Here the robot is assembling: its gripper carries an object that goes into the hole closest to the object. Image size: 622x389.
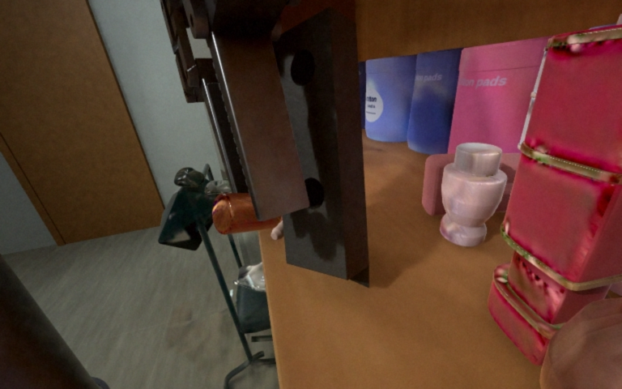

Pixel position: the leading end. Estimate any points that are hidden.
(271, 210)
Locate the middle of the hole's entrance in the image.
(311, 193)
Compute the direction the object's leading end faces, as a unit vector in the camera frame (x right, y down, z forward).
[0.67, 0.00, 0.74]
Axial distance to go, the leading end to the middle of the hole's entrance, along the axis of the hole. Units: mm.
26 mm
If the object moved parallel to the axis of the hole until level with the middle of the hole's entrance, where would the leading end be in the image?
(309, 201)
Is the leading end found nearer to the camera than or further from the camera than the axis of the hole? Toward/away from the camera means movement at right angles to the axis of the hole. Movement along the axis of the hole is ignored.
Further
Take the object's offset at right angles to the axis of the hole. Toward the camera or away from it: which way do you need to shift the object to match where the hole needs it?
Toward
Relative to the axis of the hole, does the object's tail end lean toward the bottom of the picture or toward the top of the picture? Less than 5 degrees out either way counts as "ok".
Up
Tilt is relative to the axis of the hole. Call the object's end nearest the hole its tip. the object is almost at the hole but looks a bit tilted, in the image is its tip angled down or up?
its tip is angled down.
